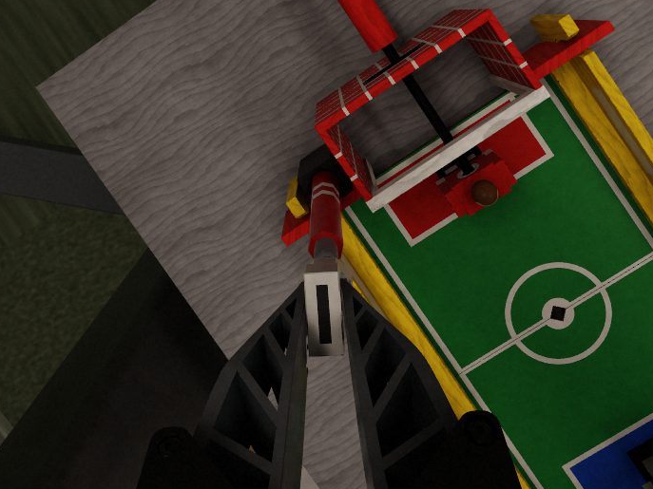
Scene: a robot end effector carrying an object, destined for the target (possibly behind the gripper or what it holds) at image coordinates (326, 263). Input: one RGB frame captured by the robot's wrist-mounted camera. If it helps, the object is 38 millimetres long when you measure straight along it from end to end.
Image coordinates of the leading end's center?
[327, 283]

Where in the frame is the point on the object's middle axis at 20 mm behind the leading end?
[325, 298]

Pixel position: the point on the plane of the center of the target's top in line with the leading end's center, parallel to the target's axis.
[326, 265]

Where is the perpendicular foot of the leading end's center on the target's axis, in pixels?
[326, 281]

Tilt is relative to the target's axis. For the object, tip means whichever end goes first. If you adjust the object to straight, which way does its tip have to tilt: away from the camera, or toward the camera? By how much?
Toward the camera, 14 degrees

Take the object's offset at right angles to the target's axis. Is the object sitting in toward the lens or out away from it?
out

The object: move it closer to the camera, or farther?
Closer
